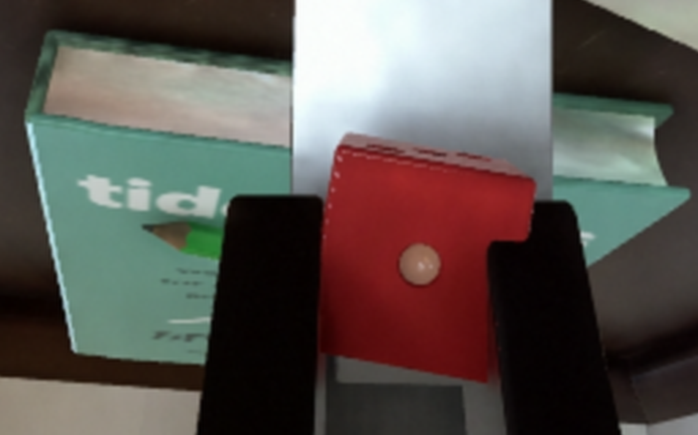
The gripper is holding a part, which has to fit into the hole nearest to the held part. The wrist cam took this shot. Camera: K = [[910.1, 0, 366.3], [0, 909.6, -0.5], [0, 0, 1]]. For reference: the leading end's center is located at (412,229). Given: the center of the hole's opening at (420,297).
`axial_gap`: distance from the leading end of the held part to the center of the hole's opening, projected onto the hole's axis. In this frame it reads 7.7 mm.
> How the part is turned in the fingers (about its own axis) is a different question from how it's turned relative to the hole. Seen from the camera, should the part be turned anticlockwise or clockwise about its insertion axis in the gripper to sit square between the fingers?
Anticlockwise

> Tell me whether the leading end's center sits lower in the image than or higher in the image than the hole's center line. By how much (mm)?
8 mm higher

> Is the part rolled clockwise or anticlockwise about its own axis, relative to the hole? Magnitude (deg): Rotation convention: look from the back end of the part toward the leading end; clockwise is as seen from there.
9° clockwise

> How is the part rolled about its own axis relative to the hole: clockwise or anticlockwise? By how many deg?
9° clockwise

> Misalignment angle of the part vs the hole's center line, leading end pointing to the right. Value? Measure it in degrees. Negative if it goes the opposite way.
0

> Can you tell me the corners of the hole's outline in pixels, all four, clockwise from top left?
(337,211), (503,214), (503,385), (335,382)

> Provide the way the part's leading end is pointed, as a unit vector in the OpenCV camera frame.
[0.01, 0.08, 1.00]

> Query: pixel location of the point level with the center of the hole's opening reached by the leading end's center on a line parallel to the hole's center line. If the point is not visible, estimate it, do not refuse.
(409,216)

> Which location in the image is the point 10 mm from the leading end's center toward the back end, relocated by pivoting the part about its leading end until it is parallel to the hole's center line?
(417,251)
